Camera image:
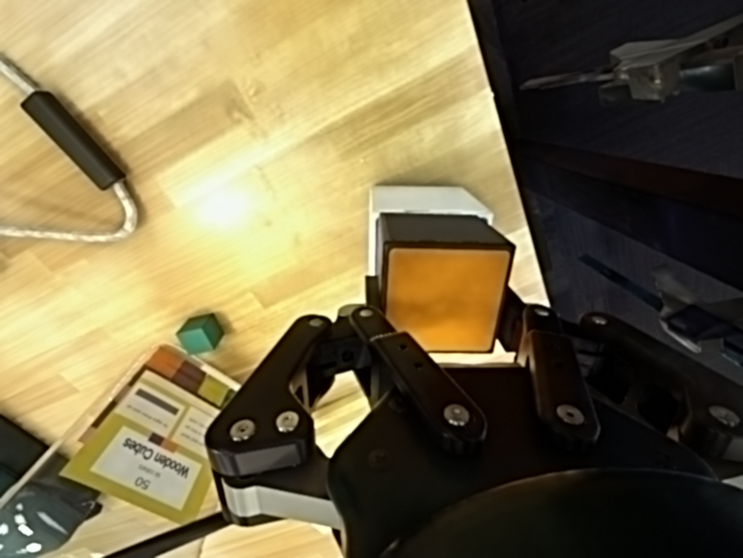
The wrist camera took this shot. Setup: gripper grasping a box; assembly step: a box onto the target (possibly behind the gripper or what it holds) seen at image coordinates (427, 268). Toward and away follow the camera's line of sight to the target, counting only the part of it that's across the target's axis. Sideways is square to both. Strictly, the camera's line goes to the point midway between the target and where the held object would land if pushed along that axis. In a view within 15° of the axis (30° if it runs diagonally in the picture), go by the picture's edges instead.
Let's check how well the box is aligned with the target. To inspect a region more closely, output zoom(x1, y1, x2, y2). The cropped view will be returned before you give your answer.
zoom(330, 90, 580, 340)
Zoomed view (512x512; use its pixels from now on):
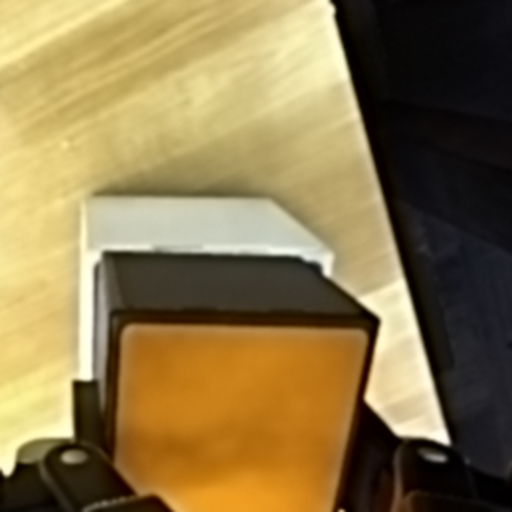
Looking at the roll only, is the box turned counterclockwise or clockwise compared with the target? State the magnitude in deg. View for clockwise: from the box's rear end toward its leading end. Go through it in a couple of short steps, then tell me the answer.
Across its leading end, its midline runs from (96, 343) to (286, 347)
Matched to the target, that would run from (96, 345) to (286, 346)
So it's rolled about 1° clockwise
Final answer: clockwise, 1°
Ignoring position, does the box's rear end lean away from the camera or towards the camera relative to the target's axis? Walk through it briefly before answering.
Leading end at (191, 345)
50 mm back along its center line: (227, 428)
If it were straight, that would be at (226, 438)
The difference has a component of 9.5 px towards the camera
At about 3.9 px/mm, that's 9.5 / 3.9 = 2.4 mm
Its rear end leans asin(2.4 / 50) = 3° that way, so its leading end points away from the camera
Final answer: towards
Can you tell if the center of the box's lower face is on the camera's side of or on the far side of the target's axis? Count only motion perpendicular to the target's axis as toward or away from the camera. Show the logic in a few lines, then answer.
Leading end at (191, 345), target at (199, 365)
Gap along the axis ≈ 9.8 mm
Pushed straight on, it lands at (186, 332)
Its miss has a component of 35.3 px towards the camera
Scale that way ≈ 3.01 px/mm
Offset = 35.3 / 3.01 = 11.7 mm
Final answer: camera's side
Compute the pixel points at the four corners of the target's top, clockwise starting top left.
(83, 248), (337, 251), (297, 464), (80, 463)
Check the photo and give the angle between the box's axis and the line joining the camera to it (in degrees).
23°
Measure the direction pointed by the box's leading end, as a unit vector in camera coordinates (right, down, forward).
[-0.01, -0.41, 0.91]
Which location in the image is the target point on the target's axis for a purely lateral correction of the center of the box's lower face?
(204, 379)
